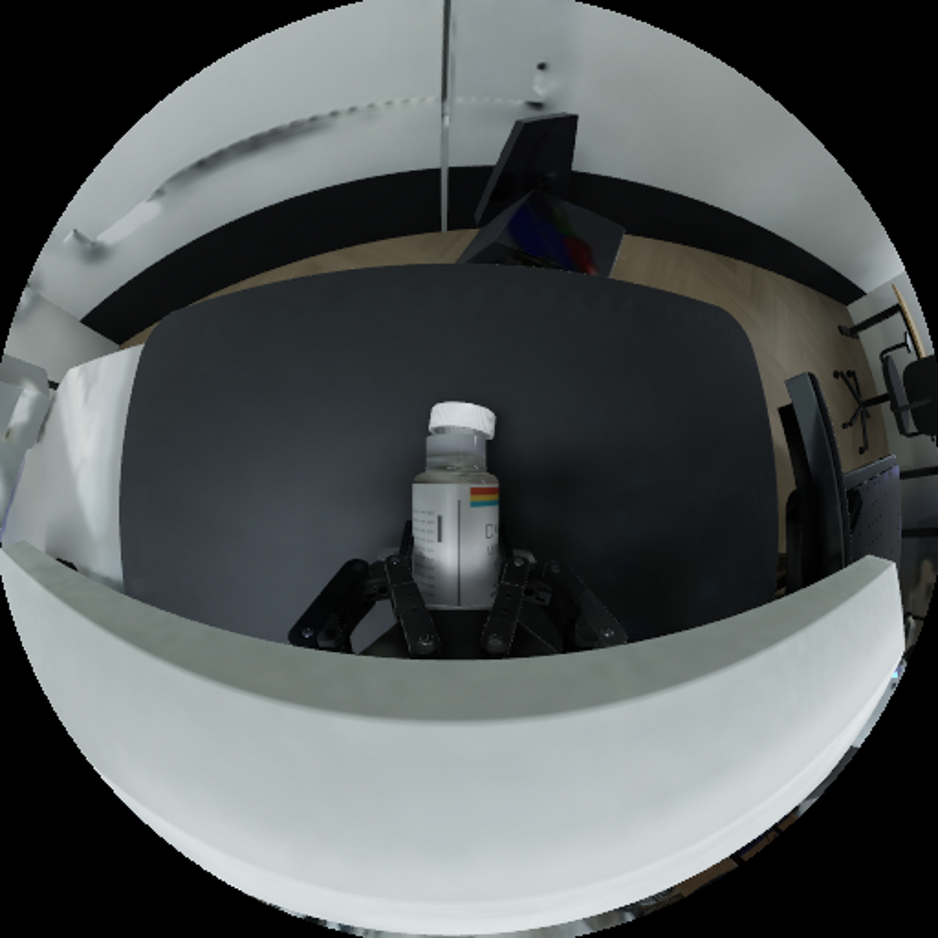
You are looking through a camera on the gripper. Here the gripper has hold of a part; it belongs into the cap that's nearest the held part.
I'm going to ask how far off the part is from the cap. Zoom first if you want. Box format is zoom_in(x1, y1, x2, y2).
zoom_in(330, 380, 620, 670)
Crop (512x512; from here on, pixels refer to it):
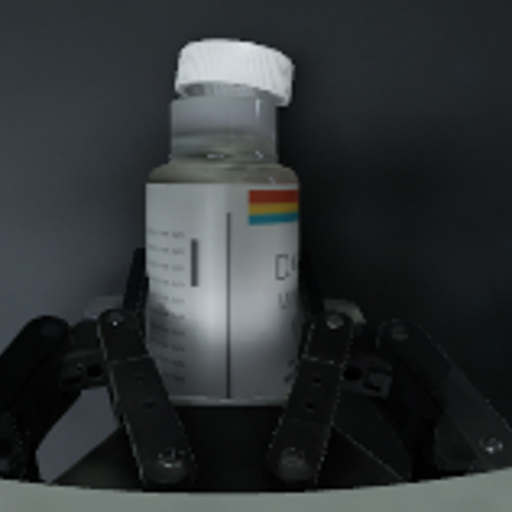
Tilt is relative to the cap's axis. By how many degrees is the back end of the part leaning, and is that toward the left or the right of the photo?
7°, toward the right.
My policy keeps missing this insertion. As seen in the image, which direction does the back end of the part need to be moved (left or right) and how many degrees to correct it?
Left, 7 degrees
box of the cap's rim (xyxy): [182, 83, 282, 109]
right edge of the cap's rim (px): [282, 103]
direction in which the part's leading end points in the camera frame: [0.01, -1.00, 0.04]
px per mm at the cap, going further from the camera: 0.6
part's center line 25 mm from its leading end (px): [223, 178]
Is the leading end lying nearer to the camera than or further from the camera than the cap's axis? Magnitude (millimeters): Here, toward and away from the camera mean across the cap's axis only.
Unclear from this view: probably between 26.0 mm nearer and 4.0 mm nearer. I'd look again from closer, or from another side.
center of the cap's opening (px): [232, 97]
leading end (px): [223, 103]
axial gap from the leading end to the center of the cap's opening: 4.1 mm
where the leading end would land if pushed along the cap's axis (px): [225, 91]
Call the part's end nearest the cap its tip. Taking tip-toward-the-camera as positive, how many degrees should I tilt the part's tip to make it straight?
-5 degrees
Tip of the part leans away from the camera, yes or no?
No
